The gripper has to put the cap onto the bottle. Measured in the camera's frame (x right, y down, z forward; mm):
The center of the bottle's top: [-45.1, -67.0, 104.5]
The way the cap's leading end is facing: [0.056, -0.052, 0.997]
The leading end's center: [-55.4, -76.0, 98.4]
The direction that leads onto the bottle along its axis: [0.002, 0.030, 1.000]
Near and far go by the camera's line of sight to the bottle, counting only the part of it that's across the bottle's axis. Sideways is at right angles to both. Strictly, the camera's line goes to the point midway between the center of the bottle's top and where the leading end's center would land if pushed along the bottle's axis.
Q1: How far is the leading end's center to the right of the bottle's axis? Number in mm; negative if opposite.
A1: -3.7
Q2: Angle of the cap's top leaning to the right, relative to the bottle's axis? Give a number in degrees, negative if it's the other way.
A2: -5
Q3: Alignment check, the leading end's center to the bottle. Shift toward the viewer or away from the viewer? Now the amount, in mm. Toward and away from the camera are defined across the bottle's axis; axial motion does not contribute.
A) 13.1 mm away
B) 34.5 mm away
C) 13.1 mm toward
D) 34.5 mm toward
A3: C
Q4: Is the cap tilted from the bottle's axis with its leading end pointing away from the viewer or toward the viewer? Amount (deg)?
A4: 2 degrees away
